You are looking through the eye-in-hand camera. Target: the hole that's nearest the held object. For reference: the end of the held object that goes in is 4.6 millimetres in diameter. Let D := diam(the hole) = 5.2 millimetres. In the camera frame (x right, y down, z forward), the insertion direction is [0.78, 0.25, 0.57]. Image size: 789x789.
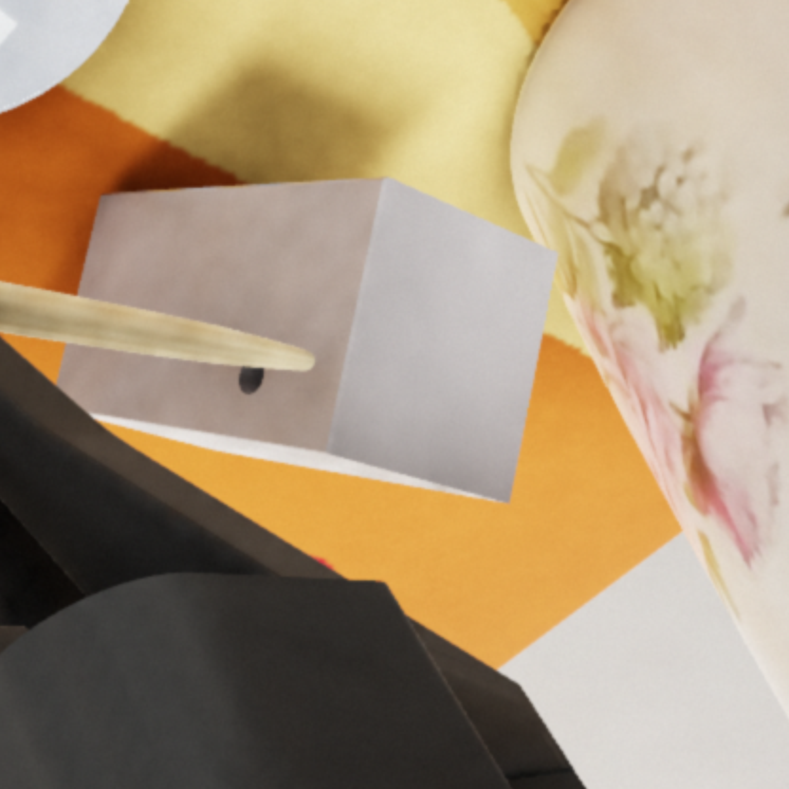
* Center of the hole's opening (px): (251, 376)
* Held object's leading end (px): (309, 361)
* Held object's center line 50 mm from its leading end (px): (22, 312)
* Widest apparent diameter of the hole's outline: 37 px
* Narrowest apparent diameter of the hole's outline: 24 px
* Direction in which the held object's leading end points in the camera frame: [0.71, 0.13, 0.69]
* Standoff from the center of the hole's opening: 2.9 mm
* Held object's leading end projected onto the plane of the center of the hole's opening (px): (324, 366)
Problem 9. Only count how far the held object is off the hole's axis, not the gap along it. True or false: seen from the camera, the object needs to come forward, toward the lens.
False
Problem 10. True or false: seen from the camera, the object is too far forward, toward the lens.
True
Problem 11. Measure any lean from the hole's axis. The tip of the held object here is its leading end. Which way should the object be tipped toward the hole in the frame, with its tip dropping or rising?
dropping
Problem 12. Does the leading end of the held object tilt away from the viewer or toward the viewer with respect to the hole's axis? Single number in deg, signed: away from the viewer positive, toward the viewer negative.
9
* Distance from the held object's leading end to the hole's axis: 14.6 mm
